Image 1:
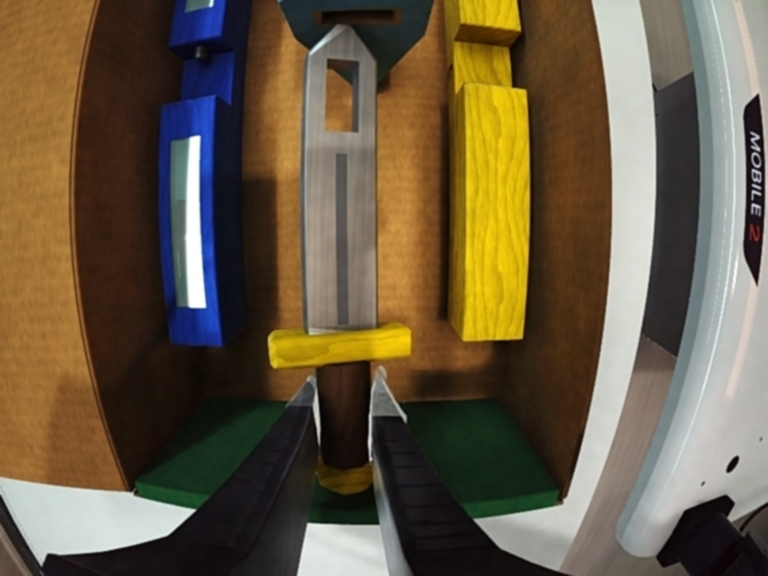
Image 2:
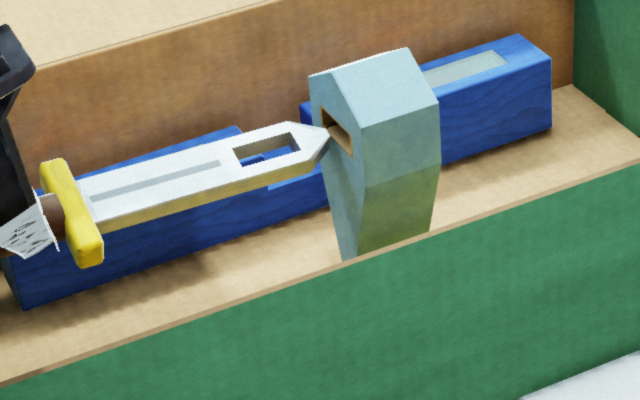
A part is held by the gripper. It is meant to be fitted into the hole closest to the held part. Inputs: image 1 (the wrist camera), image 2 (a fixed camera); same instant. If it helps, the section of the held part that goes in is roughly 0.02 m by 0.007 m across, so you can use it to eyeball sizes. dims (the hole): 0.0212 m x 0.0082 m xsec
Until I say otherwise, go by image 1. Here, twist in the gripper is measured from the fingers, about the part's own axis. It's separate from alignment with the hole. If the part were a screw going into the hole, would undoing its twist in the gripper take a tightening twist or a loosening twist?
It would take a loosening twist of 18 degrees.
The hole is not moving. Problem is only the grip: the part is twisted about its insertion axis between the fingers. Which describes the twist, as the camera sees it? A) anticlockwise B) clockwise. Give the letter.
B
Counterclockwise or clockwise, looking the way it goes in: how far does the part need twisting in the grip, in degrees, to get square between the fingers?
counterclockwise, 18 degrees
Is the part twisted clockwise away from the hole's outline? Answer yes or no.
Yes
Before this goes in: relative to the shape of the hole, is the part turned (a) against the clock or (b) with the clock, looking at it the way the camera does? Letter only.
b
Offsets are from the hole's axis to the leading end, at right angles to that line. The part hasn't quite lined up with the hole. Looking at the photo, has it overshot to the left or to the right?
It has overshot to the left.
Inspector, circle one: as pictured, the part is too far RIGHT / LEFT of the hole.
Left
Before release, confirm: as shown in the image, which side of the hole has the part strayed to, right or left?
Left
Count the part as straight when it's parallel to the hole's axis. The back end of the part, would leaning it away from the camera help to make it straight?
Yes
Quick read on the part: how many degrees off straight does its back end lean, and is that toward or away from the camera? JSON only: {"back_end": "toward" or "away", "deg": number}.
{"back_end": "toward", "deg": 2}
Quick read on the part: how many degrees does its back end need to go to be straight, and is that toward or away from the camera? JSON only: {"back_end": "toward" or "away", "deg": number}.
{"back_end": "away", "deg": 2}
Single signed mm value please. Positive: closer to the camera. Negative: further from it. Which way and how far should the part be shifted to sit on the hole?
5
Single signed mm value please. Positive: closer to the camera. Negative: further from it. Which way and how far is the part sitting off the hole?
-5
